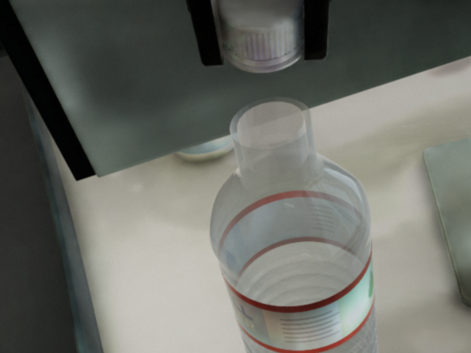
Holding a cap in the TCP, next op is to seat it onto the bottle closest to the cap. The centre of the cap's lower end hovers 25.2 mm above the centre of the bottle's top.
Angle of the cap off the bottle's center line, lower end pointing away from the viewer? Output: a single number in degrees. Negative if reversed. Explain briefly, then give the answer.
Lower end at x=264, y=40
10 mm back along its center line: x=262, y=15
If it were straight, that would be at x=259, y=11
The difference has a component of 3.8 px toward the viewer
At about 1.7 px/mm, that's 3.8 / 1.7 = 2.2 mm
Its tail end leans asin(2.2 / 10) = 13° that way, so its lower end points away from the viewer
Answer: 13
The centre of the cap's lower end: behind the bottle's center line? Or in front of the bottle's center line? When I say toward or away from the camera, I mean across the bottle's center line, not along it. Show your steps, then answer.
Lower end at x=264, y=40, bottle at x=270, y=122
Gap along the axis ≈ 25.2 mm
Pushed straight on, it lands at x=276, y=107
Its miss has a component of 13.2 px away from the viewer
Scale that way ≈ 1.84 px/mm
Offset = 13.2 / 1.84 = 7.2 mm
Answer: Behind
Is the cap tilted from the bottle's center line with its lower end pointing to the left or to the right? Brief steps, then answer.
Lower end at x=264, y=40
10 mm back along its center line: x=262, y=15
If it were straight, that would be at x=259, y=11
The difference has a component of 2.4 px to the right
At about 3.44 px/mm, that's 2.4 / 3.44 = 0.7 mm
Its tail end leans asin(0.7 / 10) = 4° that way, so its lower end points to the left
Answer: Left
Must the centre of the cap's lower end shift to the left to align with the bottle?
Yes
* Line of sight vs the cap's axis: 46 degrees
